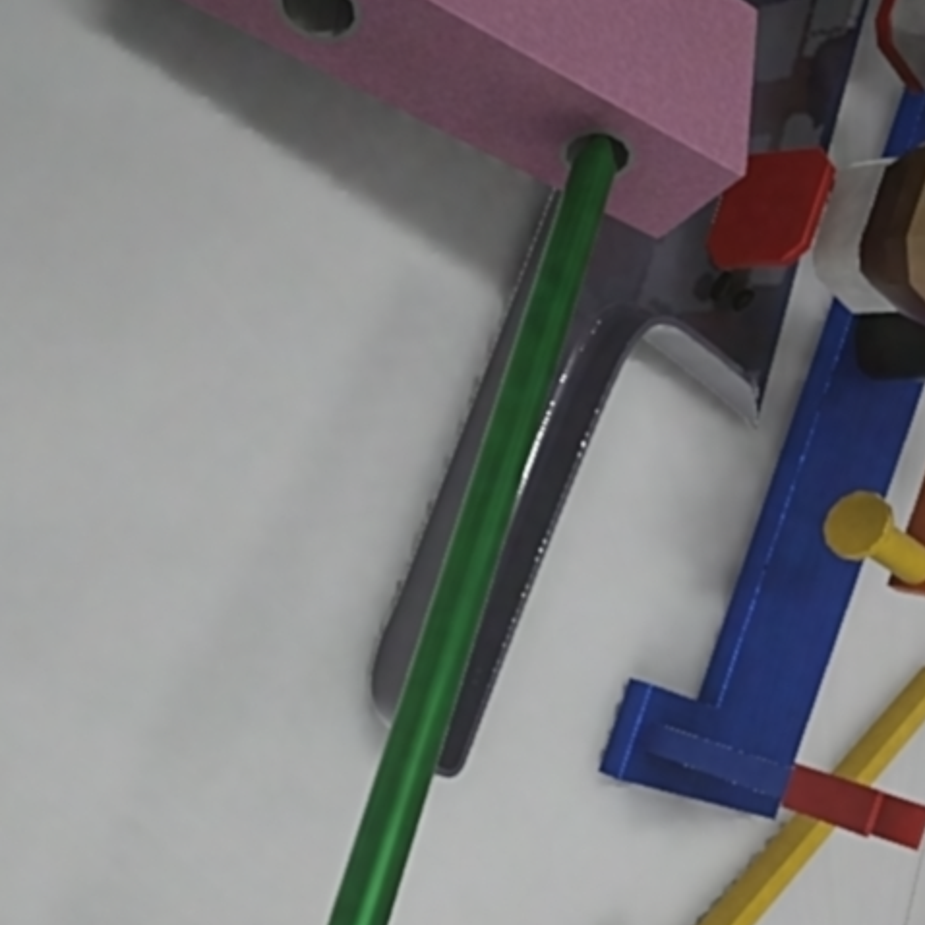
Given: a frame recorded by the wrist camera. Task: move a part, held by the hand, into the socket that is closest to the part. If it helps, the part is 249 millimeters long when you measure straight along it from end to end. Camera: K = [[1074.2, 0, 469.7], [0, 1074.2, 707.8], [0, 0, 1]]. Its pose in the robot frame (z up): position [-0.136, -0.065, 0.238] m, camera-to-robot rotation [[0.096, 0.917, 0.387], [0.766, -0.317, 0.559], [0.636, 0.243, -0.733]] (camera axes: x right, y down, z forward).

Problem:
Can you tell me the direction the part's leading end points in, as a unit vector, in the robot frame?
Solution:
[-0.67, 0.68, -0.29]

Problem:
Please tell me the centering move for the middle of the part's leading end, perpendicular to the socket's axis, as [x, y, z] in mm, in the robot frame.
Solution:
[4.6, 3.9, -6.0]

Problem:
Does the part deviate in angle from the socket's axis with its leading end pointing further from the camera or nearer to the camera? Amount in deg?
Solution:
10° further

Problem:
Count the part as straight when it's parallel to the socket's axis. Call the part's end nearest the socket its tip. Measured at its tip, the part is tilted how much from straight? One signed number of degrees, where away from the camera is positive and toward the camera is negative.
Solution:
+10°

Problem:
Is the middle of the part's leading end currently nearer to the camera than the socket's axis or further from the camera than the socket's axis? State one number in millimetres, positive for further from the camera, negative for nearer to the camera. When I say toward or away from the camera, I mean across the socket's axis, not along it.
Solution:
-8.5

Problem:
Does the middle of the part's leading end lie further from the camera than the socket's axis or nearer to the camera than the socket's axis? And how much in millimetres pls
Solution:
8.5 mm nearer

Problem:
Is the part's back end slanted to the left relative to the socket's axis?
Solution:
yes

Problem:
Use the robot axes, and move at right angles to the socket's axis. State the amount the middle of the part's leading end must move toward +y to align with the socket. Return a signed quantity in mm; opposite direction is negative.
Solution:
3.9
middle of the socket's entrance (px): (597, 155)
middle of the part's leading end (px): (602, 141)
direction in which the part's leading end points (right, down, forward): [0.27, -0.90, 0.34]
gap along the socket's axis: 3.1 mm
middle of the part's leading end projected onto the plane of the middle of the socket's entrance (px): (603, 128)
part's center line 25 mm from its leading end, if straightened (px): (591, 250)
